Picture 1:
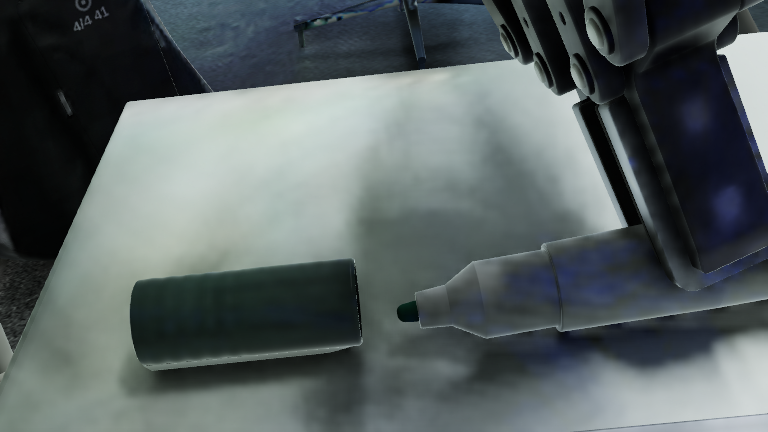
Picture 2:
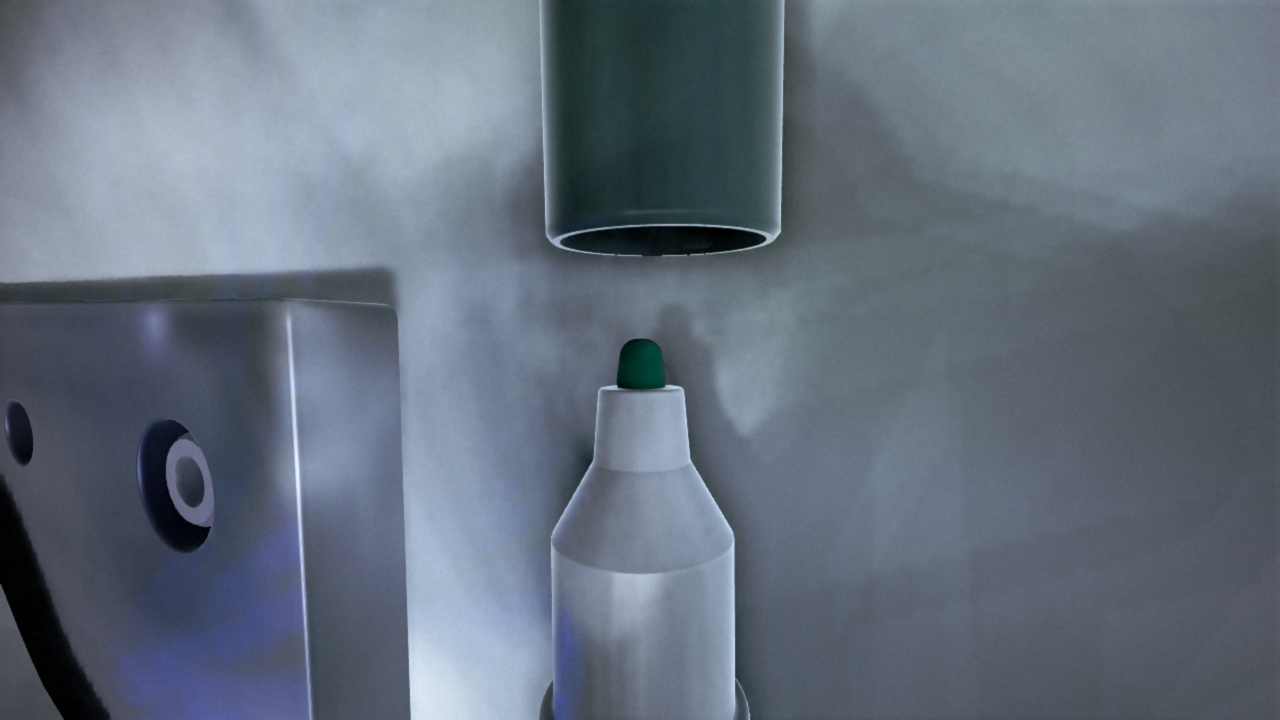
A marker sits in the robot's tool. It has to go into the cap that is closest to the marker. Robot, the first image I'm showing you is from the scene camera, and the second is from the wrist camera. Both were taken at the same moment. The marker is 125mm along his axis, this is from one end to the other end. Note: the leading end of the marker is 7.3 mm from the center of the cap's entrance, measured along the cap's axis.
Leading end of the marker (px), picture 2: [640, 338]
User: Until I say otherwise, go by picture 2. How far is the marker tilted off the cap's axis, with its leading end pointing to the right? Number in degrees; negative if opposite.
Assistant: 0
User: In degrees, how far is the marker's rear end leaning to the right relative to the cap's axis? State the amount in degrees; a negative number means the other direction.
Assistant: 0
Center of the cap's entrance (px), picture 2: [662, 243]
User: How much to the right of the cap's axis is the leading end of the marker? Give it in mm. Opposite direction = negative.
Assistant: -1.7
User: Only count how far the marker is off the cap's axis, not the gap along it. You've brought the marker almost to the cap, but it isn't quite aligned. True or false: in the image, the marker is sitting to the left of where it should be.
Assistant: True
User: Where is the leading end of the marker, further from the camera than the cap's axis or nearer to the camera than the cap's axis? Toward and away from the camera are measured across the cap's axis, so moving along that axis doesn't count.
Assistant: Further
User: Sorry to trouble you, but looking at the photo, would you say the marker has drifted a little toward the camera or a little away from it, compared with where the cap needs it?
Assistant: away
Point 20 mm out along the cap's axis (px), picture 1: [460, 290]
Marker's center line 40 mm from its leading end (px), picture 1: [601, 278]
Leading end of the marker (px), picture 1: [397, 314]
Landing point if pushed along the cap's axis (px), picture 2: [639, 248]
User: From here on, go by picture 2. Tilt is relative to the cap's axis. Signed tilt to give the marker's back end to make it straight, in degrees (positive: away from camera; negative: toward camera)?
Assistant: +4°
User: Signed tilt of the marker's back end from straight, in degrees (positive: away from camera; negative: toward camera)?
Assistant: -4°
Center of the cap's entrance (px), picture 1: [358, 301]
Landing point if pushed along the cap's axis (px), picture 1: [359, 317]
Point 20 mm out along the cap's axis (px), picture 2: [663, 501]
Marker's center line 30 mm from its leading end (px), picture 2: [643, 696]
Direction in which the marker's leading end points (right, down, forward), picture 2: [-0.01, -1.00, -0.02]
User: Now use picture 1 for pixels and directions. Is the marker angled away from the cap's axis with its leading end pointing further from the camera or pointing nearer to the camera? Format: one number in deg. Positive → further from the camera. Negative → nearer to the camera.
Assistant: 1
